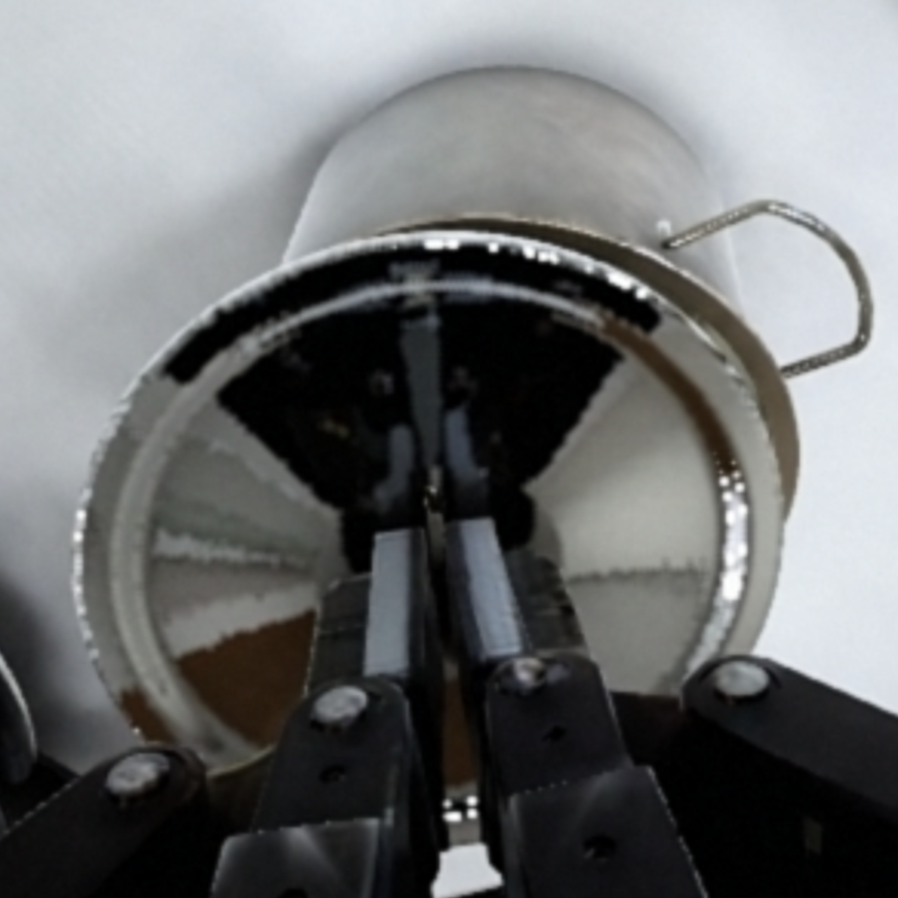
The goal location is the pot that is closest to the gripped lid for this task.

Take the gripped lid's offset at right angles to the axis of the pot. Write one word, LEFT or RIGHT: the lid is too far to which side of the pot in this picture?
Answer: LEFT

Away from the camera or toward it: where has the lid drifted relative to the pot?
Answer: Toward it

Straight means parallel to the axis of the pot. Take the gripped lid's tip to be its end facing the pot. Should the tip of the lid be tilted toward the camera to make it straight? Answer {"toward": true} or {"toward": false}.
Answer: {"toward": true}

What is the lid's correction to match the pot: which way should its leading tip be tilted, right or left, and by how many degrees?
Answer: Right, 7 degrees
